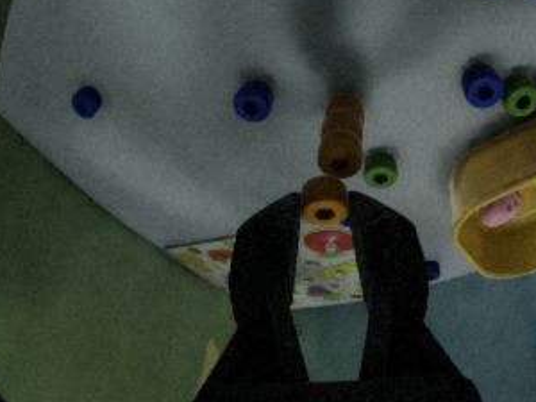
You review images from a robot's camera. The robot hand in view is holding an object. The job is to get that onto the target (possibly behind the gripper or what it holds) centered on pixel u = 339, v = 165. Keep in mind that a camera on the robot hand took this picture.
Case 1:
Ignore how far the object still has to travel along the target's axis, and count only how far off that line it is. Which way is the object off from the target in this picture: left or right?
left
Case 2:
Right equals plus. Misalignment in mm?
-7.6 mm
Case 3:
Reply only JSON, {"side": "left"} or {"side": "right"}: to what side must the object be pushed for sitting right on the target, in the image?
{"side": "right"}
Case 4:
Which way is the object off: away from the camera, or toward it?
away
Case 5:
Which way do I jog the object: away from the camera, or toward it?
toward
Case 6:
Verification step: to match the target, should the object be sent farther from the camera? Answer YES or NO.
NO
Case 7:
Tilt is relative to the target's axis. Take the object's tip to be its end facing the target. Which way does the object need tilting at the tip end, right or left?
Right
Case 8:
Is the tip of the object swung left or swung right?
It's swung left.
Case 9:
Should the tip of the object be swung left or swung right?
It should be swung right.
